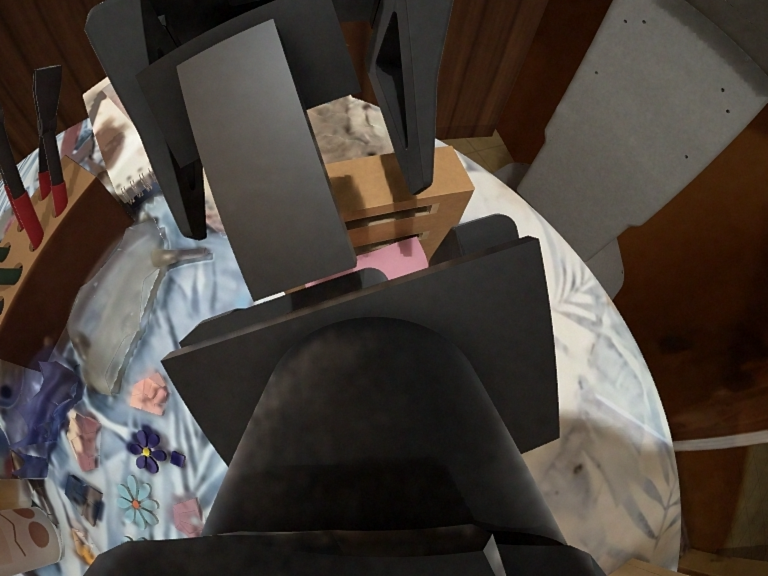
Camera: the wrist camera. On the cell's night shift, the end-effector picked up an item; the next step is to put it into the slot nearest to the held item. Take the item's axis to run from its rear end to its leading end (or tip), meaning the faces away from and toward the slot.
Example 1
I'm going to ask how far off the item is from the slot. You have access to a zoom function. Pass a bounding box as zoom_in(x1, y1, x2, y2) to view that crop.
zoom_in(260, 100, 480, 320)
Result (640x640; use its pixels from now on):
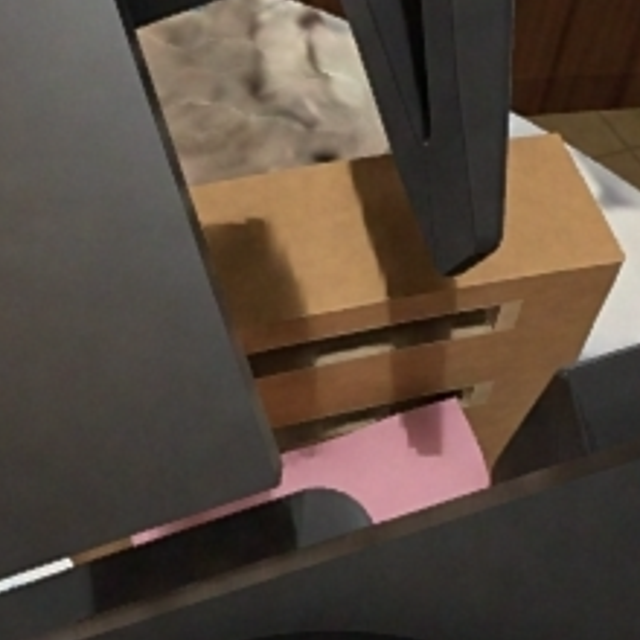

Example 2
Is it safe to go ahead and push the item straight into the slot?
Not yet. Twist the item 14° clockwise, as seen from its rear end. Then slide it straight in.
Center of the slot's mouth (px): (291, 434)
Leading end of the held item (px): (288, 453)
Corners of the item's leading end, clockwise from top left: (125, 506), (454, 394), (455, 402), (131, 512)
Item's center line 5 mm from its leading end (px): (294, 476)
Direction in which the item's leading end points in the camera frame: [-0.27, -0.90, 0.34]
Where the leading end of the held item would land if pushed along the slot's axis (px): (284, 440)
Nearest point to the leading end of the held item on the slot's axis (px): (295, 447)
